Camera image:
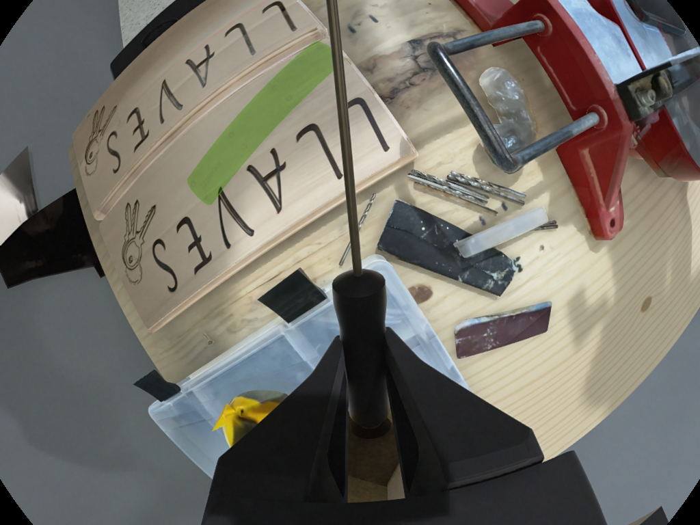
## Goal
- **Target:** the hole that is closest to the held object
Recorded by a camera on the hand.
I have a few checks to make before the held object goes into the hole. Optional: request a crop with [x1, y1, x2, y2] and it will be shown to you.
[300, 260, 480, 440]
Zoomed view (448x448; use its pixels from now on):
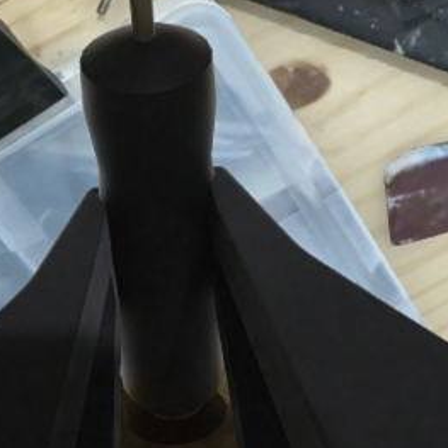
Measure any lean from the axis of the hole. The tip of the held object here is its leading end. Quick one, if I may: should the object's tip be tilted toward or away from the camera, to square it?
Toward
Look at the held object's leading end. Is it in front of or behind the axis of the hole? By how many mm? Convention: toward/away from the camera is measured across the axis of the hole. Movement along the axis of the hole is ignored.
Behind, 1.6 mm
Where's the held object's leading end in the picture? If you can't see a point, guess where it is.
(174, 392)
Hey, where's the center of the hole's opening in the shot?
(175, 411)
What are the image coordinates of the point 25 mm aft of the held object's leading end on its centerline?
(168, 328)
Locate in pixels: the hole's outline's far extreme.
(173, 380)
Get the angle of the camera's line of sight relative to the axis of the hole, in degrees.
48°
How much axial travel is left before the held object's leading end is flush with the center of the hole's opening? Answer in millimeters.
4.2 mm
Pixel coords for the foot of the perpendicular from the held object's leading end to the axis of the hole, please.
(174, 397)
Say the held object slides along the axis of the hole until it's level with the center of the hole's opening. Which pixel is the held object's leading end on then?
(175, 406)
